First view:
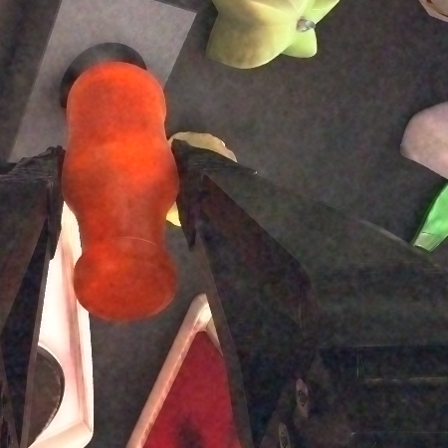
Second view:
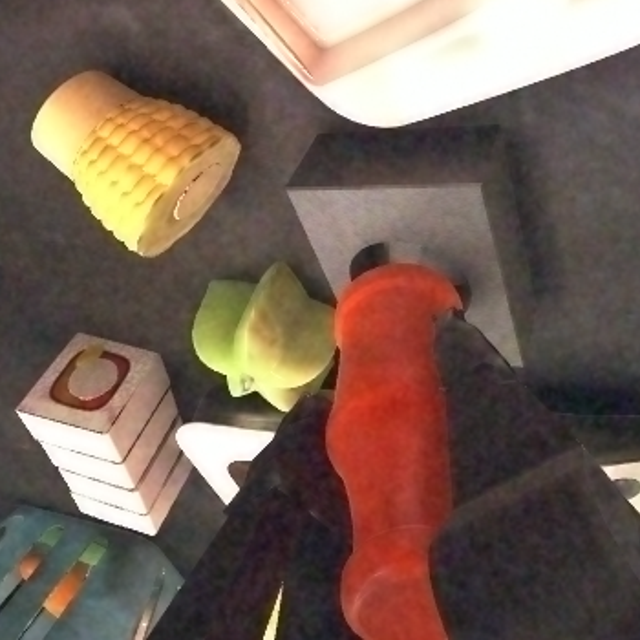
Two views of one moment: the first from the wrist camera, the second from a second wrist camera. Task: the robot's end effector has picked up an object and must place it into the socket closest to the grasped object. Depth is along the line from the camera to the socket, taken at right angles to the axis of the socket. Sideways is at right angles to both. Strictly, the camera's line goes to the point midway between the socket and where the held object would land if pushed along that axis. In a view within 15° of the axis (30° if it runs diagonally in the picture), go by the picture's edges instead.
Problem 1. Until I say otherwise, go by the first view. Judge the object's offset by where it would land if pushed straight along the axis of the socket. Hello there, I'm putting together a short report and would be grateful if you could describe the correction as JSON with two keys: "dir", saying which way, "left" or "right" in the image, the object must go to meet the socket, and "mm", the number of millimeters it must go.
{"dir": "right", "mm": 1}
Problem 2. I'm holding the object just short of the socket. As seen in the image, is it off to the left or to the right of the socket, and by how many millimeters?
To the left, 1 mm
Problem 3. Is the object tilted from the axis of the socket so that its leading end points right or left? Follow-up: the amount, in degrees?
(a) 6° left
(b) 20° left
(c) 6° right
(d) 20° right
d
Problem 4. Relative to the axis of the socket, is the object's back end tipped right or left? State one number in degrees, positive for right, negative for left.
-20
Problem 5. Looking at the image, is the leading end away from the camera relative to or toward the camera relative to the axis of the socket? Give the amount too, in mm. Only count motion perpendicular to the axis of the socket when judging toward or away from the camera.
0 mm
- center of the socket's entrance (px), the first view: x=104, y=87
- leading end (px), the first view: x=115, y=101
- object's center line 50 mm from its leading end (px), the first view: x=122, y=210
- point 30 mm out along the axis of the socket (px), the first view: x=148, y=131
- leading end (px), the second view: x=399, y=311
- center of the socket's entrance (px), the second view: x=409, y=285
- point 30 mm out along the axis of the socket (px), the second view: x=373, y=386
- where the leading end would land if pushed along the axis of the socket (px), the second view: x=409, y=283
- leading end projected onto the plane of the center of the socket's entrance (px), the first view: x=103, y=89
